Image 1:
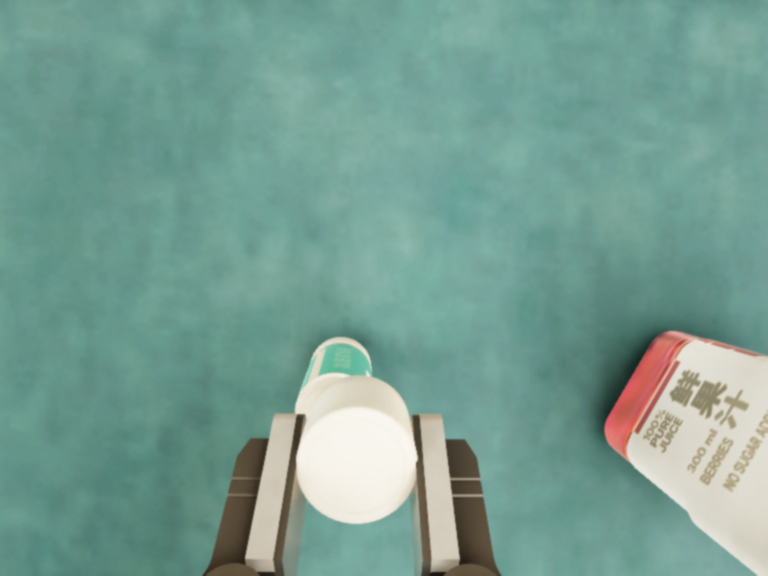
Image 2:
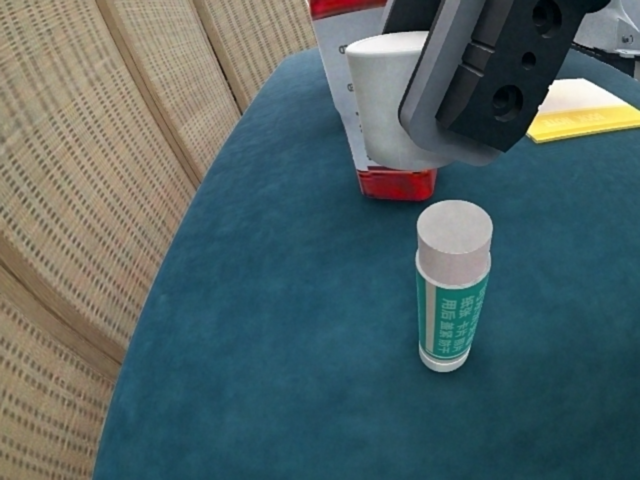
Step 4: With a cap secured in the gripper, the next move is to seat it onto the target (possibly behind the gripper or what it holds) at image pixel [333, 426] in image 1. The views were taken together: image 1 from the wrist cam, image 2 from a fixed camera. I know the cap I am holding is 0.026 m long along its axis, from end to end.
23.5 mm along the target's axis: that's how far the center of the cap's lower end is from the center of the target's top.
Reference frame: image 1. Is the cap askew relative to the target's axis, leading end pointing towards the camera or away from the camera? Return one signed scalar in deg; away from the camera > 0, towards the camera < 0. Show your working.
Leading end at (358, 425)
20 mm back along its center line: (357, 456)
If it were straight, that would be at (358, 452)
The difference has a component of 3.8 px away from the camera
At about 4.58 px/mm, that's 3.8 / 4.58 = 0.8 mm
Its rear end leans asin(0.8 / 20) = 2° that way, so its leading end points towards the camera
Final answer: -2

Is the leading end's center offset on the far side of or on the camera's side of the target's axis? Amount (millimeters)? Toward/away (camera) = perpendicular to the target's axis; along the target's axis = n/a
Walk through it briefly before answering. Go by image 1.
Image 1: leading end at (358, 425), target at (333, 426)
Image 2: leading end at (415, 143), target at (454, 223)
Let g be the gap along the axis, d the offset away from image 1's camera, and s the offset to the right in image 1
s ≈ 6.6 mm
In image 1 it looks -1.1 mm out along the axis: 0.29 g + 0.96 d - 0.06 s = -1.1
In image 2 it looks 19.5 mm out along the axis: 0.73 g + 0.24 d + 0.64 s = 19.5
Solving: g = 23.5 mm, d = -7.8 mm
Final answer: 7.8 mm to the camera's side

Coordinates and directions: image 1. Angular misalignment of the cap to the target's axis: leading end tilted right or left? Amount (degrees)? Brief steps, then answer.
Leading end at (358, 425)
20 mm back along its center line: (357, 456)
If it were straight, that would be at (358, 452)
The difference has a component of 0.7 px left
At about 4.68 px/mm, that's 0.7 / 4.68 = 0.1 mm
Its rear end leans asin(0.1 / 20) = 0° that way
Final answer: 0 degrees

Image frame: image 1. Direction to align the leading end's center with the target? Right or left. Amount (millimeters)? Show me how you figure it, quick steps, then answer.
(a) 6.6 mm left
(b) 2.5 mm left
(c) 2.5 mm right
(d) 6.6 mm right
Leading end at (358, 425), target at (333, 426)
Gap along the axis ≈ 23.5 mm
Pushed straight on, it lands at (358, 400)
Its miss has a component of 23.3 px right
Scale that way ≈ 3.55 px/mm
Offset = 23.3 / 3.55 = 6.6 mm
Final answer: a
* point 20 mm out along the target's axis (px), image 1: (330, 449)
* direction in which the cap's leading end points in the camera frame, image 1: [-0.03, -0.12, 0.99]
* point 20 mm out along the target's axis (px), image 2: (454, 162)
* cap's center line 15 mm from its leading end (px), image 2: (409, 86)
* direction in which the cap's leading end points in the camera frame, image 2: [0.24, 0.70, 0.68]
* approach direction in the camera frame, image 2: [0.28, 0.69, 0.67]
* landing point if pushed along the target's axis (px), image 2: (422, 214)

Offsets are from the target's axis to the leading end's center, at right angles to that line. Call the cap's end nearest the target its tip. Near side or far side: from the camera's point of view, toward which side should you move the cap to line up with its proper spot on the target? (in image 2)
Near side

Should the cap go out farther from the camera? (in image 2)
No
